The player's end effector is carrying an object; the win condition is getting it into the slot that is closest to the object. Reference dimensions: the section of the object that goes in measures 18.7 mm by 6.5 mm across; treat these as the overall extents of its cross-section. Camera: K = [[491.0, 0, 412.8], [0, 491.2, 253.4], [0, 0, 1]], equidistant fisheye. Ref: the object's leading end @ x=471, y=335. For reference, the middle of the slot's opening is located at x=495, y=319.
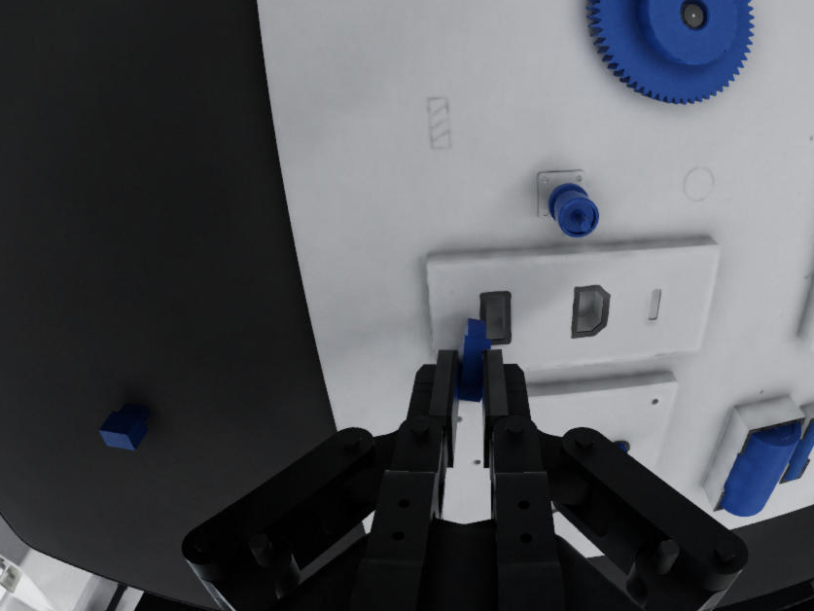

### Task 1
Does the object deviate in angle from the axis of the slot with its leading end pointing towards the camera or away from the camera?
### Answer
towards
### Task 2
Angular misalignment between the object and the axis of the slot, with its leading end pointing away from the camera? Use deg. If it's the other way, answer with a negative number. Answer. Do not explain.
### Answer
-14
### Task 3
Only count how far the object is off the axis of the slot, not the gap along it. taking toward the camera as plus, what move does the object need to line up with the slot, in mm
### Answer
+2.9 mm
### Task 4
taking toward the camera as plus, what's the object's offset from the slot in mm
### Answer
-2.9 mm
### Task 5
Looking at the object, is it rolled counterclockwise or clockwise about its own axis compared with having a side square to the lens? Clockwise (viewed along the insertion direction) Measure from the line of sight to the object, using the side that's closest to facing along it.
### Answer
clockwise
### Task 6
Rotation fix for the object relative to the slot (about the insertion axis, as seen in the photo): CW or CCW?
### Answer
CCW
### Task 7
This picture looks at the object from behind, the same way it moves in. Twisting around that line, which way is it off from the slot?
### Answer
Clockwise.
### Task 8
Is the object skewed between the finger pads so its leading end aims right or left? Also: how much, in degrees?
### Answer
0°
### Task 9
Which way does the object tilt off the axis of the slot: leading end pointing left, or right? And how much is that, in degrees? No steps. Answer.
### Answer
4° right
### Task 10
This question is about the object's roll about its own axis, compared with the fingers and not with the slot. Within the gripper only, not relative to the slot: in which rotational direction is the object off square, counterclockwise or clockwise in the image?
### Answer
Clockwise
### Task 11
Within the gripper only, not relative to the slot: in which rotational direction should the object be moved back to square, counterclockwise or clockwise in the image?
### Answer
Counterclockwise
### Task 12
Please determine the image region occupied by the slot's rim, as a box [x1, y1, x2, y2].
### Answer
[485, 296, 505, 340]
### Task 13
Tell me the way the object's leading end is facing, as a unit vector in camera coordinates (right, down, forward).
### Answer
[0.09, -0.63, 0.77]
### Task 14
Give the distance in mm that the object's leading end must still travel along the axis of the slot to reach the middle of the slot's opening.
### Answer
5.0 mm
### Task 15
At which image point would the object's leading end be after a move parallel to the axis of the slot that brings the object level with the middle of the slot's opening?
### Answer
x=471, y=328
